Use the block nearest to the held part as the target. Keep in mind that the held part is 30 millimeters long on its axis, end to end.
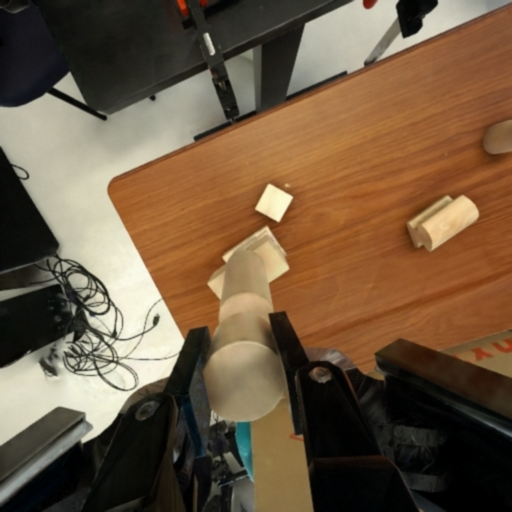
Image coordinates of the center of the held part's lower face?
x=243, y=342

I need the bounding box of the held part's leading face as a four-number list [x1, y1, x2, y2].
[212, 311, 274, 372]

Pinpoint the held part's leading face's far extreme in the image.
x=240, y=372

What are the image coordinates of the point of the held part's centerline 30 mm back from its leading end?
x=243, y=382

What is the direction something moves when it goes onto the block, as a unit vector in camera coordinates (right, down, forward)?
[0.01, -0.25, 0.97]

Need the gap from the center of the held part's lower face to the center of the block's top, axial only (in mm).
22.3 mm

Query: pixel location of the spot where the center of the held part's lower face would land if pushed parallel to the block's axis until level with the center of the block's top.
x=246, y=317

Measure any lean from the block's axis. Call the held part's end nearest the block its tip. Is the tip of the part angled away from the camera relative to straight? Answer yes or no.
yes
